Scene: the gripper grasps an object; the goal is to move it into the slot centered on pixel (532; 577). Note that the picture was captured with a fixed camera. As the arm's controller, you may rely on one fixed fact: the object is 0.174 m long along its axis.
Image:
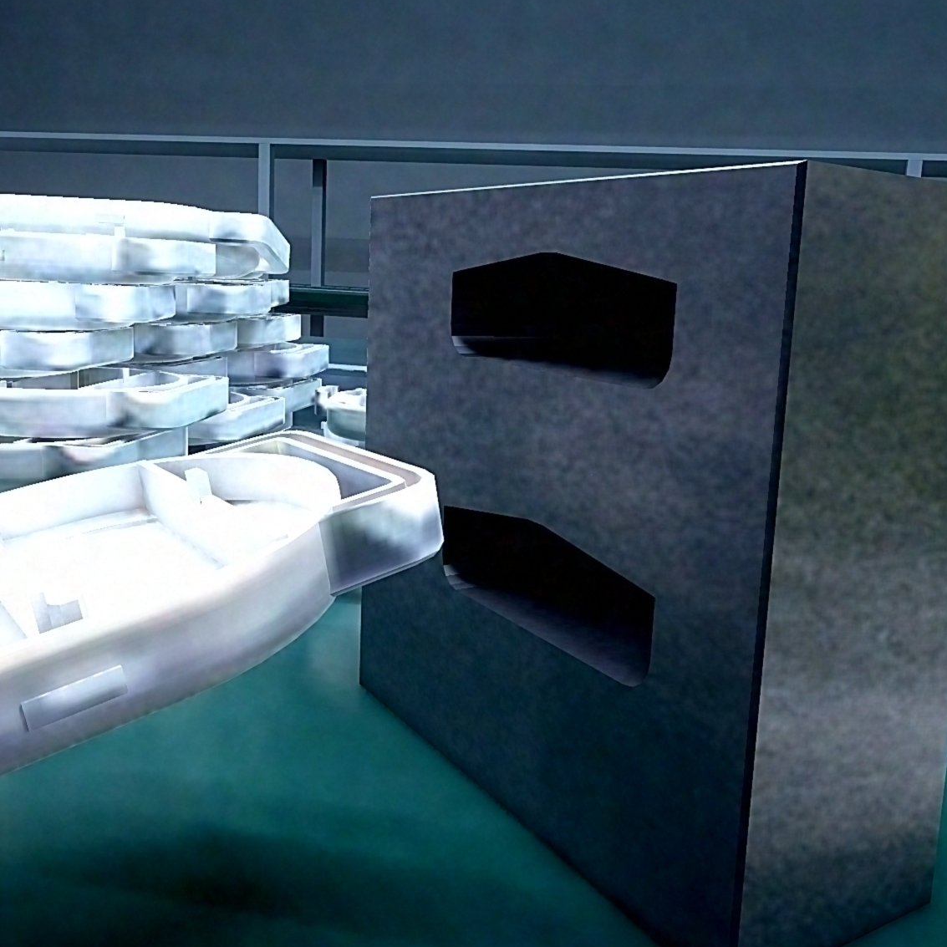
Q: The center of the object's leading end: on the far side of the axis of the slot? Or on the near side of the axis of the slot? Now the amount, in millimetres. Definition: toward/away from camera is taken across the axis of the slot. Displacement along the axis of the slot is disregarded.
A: far side, 1 mm
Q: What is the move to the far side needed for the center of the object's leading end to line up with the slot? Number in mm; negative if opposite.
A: -1
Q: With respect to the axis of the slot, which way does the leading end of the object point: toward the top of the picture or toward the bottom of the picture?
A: up
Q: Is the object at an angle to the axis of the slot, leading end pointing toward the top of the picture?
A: yes
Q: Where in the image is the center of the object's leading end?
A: (367, 481)
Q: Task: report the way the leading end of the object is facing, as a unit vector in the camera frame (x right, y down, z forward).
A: [0.78, -0.26, 0.57]
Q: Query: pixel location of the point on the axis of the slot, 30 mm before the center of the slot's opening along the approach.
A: (363, 602)
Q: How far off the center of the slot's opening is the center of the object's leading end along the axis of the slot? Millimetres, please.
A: 27 mm
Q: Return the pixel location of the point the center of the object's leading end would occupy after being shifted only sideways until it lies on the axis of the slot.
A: (382, 599)
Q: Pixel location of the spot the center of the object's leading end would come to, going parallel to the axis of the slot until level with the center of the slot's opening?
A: (516, 470)
